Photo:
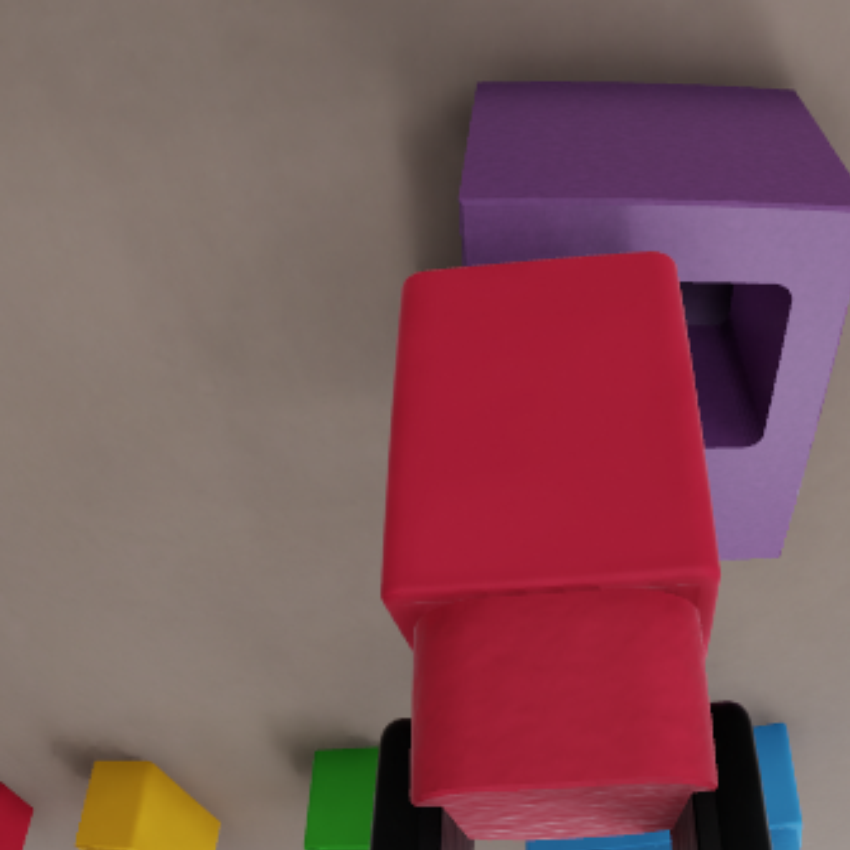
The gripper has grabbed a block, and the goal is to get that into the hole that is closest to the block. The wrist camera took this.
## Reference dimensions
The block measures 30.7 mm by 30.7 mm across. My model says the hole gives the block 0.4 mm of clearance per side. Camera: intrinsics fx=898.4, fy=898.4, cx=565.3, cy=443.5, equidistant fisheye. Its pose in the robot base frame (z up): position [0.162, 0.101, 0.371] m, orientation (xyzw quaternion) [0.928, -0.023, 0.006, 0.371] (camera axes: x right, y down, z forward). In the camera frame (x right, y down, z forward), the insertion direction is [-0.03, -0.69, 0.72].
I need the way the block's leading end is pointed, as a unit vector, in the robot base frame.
[-0.01, 0.20, -0.98]

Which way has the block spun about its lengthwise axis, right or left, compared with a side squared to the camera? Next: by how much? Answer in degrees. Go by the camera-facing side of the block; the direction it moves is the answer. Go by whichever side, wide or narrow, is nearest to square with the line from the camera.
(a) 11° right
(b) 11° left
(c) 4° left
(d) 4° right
c

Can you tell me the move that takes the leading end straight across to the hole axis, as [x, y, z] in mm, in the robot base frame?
[17.9, -16.9, 0.0]

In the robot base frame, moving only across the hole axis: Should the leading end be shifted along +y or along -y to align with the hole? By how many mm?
-y, 17 mm

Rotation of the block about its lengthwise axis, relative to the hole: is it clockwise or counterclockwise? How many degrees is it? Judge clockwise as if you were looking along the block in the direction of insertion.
Counterclockwise, 6°

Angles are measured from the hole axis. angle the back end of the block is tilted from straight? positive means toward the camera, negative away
-12°

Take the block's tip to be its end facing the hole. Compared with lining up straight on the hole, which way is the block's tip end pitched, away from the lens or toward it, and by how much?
Toward the lens, 12°

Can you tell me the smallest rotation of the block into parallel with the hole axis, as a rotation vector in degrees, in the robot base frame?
[-12, 0, 0]

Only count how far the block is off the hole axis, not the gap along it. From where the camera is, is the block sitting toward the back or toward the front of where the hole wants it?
front

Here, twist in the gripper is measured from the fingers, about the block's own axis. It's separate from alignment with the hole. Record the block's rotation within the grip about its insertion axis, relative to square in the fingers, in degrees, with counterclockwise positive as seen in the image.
+3°

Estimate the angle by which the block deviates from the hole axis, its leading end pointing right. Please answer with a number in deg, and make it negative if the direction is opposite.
1
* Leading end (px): [548, 349]
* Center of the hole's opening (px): [674, 371]
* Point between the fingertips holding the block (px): [567, 757]
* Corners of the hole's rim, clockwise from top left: [569, 281], [795, 284], [761, 447], [565, 449]

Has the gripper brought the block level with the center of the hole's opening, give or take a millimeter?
No
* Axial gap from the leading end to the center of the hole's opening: 15 mm
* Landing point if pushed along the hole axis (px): [546, 280]
